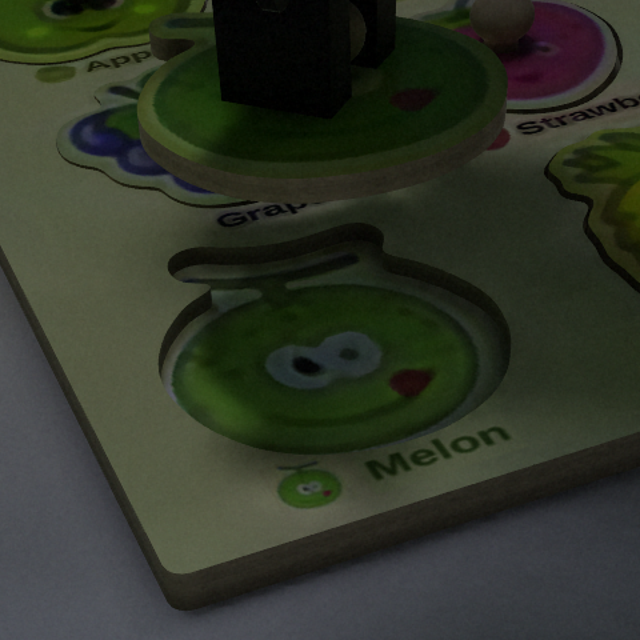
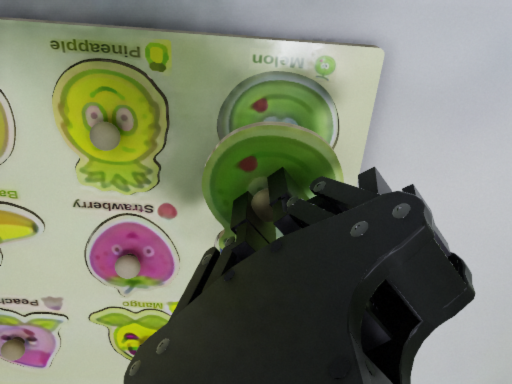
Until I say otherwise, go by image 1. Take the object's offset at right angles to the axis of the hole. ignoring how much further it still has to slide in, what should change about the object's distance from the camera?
make it closer
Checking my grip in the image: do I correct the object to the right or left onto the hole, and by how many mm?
Right, 0.9 mm
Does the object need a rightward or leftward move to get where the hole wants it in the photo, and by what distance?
Rightward, 0.9 mm
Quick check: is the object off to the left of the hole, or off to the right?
It's off to the left.
